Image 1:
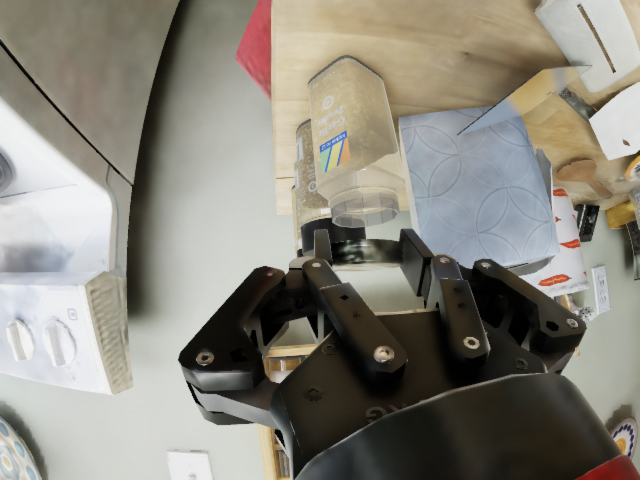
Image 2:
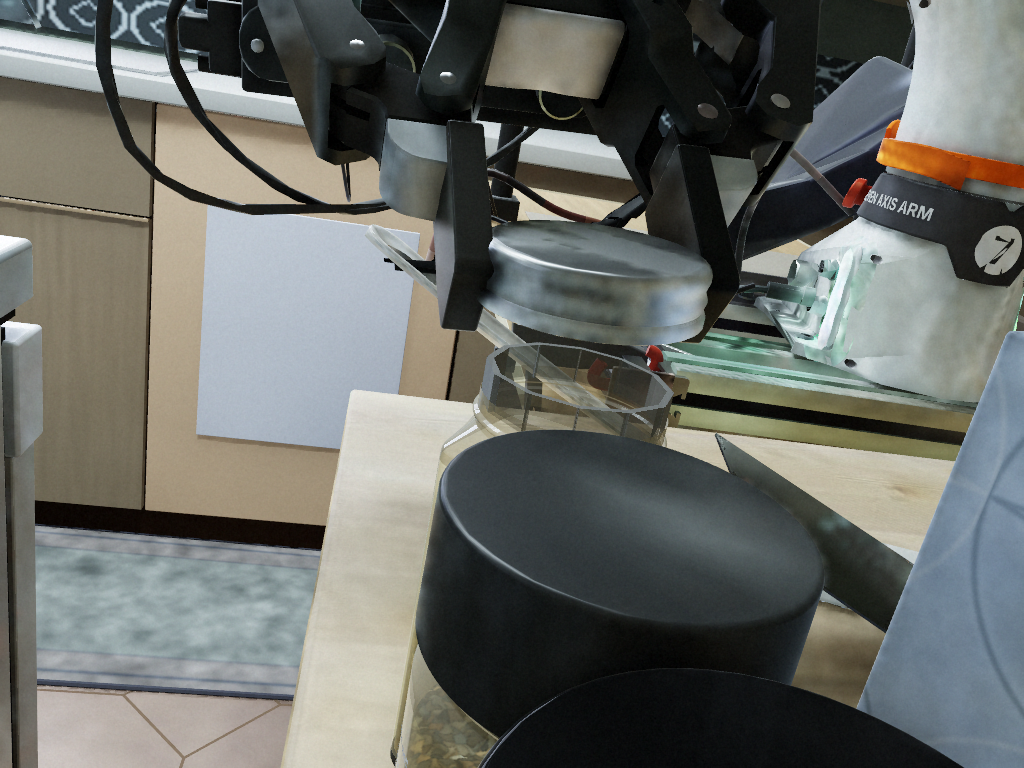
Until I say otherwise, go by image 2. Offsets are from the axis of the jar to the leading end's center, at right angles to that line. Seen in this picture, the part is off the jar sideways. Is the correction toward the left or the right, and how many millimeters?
Toward the right, 1.3 mm
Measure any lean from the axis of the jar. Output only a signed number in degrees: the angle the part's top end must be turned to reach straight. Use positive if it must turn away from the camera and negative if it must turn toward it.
3
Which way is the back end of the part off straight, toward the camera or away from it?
Toward the camera, by 3°.
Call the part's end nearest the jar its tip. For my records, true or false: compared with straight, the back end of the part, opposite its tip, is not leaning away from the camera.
True
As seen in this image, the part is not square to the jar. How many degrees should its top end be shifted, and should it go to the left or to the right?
2 degrees, to the right
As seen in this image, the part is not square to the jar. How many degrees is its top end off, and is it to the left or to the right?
2 degrees, to the left
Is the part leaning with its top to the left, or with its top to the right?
Top to the left
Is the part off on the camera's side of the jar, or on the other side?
the camera's side
